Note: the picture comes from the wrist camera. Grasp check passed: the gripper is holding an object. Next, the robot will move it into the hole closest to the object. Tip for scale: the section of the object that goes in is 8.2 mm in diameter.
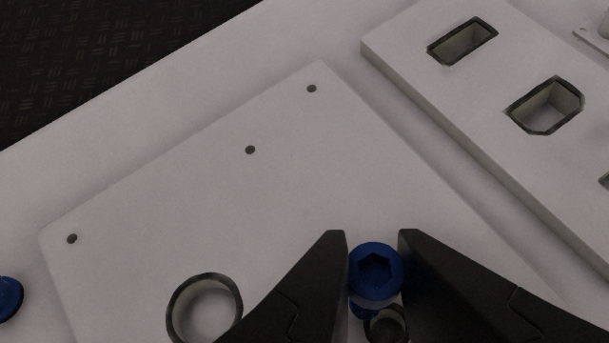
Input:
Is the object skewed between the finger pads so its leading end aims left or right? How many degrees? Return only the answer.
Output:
0°
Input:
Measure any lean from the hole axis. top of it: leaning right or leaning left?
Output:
right
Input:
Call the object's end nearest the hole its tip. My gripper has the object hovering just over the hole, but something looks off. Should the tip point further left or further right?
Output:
Further right.
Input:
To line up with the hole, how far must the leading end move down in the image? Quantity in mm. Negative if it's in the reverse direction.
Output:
+5.2
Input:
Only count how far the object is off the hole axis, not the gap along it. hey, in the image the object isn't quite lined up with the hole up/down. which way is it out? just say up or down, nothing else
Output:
up
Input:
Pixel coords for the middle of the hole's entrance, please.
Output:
(387, 326)
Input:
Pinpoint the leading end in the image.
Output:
(364, 303)
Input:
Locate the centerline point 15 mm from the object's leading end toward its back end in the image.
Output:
(369, 287)
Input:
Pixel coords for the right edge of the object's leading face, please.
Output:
(380, 303)
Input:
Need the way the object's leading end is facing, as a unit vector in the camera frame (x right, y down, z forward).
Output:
[0.03, 0.49, 0.87]
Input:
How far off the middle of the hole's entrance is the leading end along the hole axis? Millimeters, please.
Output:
Hard to tell when looking along the axis: probably 0 to 6 mm. A side view would settle it.
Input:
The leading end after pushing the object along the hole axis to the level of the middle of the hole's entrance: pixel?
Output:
(365, 306)
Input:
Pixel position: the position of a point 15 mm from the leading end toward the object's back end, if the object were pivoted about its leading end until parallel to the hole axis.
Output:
(362, 286)
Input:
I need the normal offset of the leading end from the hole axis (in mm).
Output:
7.5
